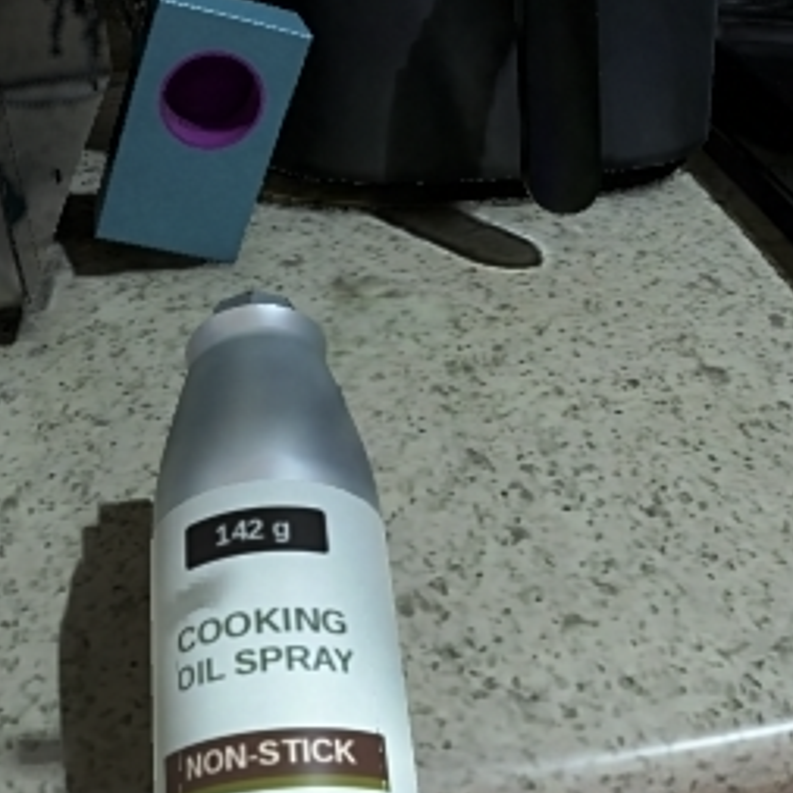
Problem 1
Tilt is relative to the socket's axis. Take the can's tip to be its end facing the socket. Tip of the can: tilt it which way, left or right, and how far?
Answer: 7° to the left
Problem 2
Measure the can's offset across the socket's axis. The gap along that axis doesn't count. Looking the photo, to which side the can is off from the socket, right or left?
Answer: Left
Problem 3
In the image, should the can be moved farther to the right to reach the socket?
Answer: Yes
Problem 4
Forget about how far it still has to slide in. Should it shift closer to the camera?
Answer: No
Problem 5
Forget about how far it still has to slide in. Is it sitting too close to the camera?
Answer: Yes
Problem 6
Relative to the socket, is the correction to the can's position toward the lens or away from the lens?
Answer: Away from the lens
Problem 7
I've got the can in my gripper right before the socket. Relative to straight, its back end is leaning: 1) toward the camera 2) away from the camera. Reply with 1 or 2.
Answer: 2
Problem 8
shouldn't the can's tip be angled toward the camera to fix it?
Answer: no
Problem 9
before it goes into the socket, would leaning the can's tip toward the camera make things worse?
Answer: yes
